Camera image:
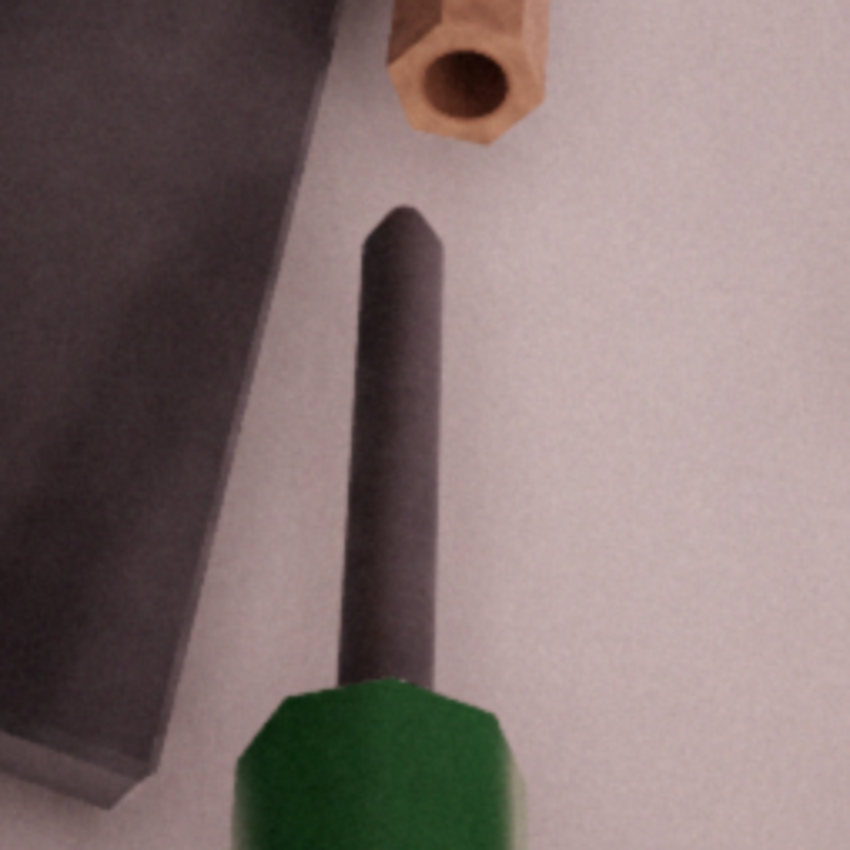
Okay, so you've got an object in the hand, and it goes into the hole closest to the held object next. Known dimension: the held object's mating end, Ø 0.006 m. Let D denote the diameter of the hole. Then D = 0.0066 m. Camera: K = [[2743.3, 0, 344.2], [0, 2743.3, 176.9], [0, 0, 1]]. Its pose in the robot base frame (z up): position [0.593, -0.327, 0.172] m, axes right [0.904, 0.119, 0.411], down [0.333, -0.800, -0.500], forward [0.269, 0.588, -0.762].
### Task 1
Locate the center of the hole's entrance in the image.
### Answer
(465, 85)
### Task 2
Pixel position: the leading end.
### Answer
(404, 216)
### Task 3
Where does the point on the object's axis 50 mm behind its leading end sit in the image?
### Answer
(382, 766)
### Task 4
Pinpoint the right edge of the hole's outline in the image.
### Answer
(508, 89)
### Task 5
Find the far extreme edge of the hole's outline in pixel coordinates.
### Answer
(461, 119)
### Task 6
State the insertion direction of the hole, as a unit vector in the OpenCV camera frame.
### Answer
[0.09, -0.63, 0.77]
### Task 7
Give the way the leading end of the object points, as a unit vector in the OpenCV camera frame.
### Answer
[0.04, -0.64, 0.76]
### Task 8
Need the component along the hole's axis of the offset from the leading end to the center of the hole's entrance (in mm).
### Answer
13.8 mm
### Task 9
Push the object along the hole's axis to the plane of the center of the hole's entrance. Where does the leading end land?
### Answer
(418, 101)
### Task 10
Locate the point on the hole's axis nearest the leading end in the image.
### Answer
(454, 199)
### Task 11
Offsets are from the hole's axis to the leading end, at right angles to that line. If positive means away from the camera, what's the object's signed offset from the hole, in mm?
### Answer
+2.1 mm
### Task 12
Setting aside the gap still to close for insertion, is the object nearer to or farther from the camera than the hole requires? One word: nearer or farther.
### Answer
farther
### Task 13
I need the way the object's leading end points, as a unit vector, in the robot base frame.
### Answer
[0.03, 0.97, -0.24]
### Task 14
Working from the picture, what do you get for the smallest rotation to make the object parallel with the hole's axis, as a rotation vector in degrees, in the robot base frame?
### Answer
[0, -1, -3]
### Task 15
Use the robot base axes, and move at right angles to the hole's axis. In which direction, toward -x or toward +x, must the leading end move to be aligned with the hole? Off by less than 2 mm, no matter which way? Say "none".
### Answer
+x
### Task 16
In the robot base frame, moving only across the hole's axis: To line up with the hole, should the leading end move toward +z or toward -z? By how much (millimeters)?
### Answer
+z, 3.2 mm
